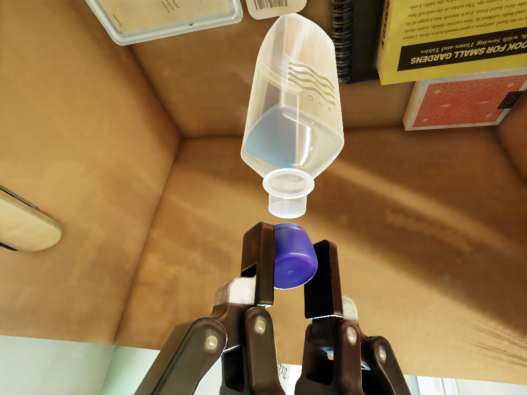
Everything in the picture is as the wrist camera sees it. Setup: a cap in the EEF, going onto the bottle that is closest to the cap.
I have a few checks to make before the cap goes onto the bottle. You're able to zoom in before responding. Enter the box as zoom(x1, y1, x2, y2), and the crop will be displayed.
zoom(210, 180, 350, 320)
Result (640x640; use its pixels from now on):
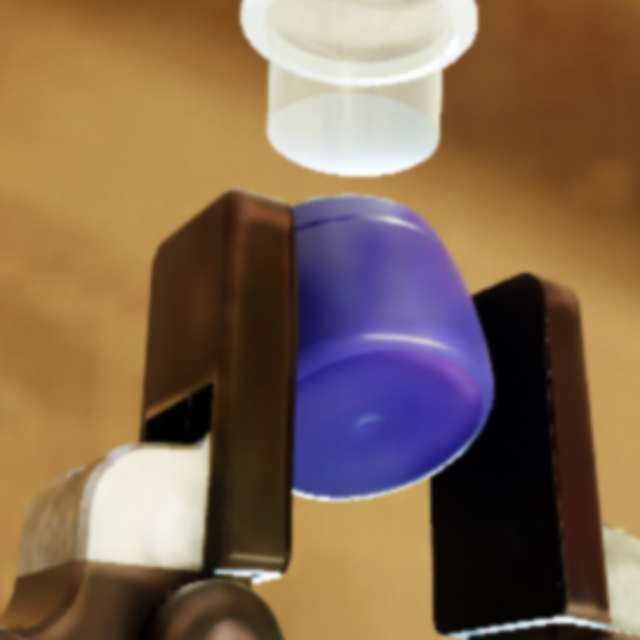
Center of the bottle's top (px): x=352, y=137
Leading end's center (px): x=327, y=282
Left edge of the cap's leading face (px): x=207, y=297
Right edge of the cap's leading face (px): x=444, y=267
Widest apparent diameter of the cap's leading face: 243 px
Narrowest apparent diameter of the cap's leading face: 166 px
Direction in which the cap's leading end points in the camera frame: [-0.16, -0.58, 0.80]
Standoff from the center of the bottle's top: 21 mm
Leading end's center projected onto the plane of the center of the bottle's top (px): x=335, y=136

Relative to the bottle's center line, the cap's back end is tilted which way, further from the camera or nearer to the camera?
Nearer

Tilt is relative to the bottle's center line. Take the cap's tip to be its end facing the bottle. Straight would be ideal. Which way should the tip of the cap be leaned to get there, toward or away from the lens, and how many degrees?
Toward the lens, 22°

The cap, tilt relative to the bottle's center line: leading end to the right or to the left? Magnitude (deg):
15° left

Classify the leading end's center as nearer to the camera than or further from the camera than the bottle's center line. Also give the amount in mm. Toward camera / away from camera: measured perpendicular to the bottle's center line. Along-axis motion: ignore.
0 mm

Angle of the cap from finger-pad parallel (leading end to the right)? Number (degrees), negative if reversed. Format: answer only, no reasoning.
0
